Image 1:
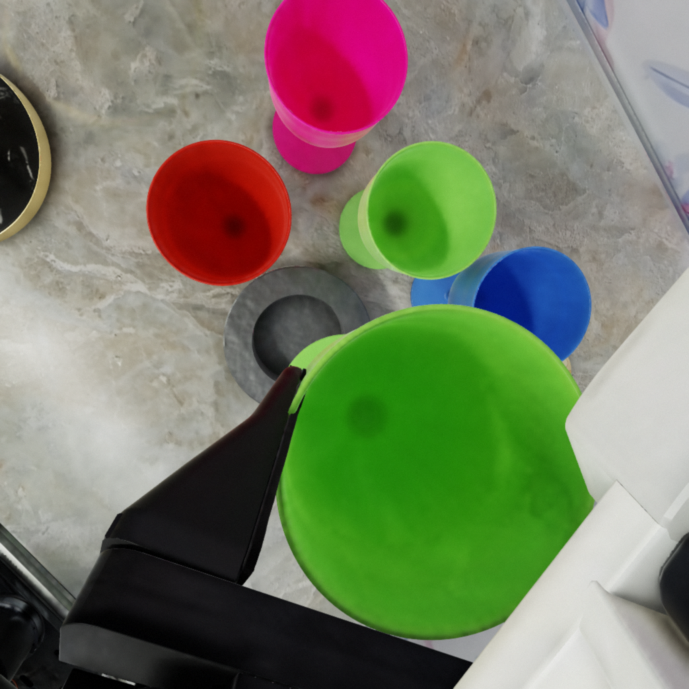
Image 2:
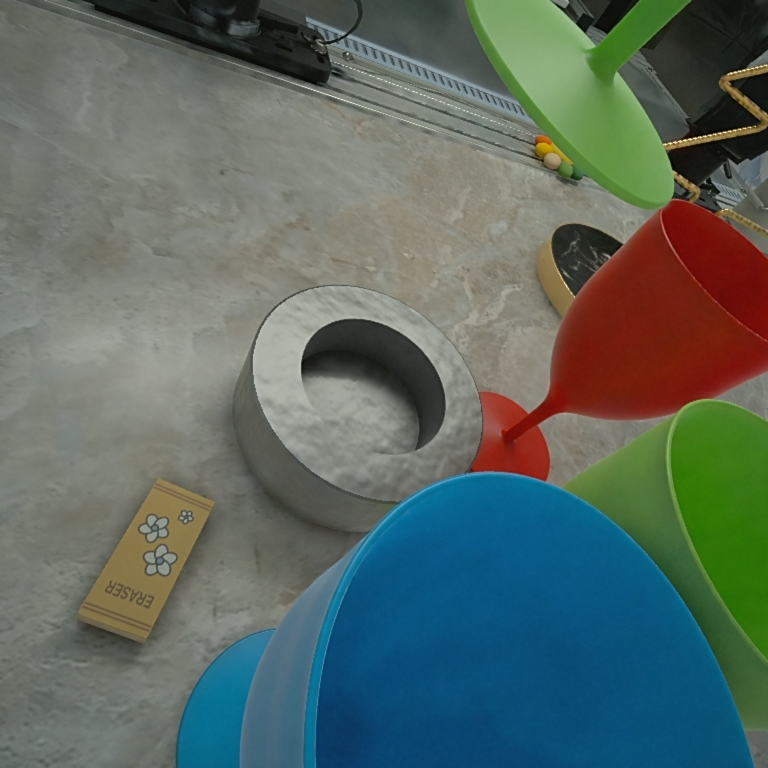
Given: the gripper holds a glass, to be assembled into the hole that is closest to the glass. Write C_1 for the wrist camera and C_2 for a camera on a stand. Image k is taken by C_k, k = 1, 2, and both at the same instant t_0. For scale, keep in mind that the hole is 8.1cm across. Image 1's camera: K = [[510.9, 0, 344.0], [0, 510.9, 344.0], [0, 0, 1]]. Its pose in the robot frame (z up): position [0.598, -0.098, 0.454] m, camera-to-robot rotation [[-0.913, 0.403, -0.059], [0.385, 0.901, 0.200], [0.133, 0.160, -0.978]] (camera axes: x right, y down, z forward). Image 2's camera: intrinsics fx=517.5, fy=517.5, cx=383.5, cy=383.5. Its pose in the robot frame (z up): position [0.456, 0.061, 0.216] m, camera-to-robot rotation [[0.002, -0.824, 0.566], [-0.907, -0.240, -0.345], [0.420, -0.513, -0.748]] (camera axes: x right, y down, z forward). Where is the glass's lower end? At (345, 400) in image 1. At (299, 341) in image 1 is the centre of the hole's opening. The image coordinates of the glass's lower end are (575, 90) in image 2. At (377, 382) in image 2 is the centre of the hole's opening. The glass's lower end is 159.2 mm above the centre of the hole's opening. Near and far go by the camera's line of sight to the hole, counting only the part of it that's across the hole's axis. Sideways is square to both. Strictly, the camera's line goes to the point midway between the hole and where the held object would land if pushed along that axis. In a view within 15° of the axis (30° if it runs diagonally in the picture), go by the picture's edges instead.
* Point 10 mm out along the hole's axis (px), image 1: (300, 343)
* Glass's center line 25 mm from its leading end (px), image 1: (352, 405)
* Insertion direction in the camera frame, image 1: [-0.13, -0.16, 0.98]
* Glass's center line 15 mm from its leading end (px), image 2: (626, 38)
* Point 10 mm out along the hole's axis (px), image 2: (385, 371)
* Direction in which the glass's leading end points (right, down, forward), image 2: [-0.55, 0.41, 0.73]
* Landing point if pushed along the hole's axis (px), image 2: (347, 396)
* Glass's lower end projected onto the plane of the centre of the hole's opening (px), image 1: (320, 351)
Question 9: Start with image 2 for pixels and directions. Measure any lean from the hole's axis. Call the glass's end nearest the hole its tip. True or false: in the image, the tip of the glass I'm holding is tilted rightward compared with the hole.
False
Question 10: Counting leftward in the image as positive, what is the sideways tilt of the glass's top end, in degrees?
-9°
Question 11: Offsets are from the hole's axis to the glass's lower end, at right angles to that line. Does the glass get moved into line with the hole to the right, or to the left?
right
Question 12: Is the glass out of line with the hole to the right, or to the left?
left
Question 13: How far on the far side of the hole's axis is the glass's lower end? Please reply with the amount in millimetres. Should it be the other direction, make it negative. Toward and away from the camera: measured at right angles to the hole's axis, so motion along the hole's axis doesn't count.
-19.3
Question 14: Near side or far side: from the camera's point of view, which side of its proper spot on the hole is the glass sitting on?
Near side
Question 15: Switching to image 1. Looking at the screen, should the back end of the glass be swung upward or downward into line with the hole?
downward
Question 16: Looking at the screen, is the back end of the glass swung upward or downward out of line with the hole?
upward
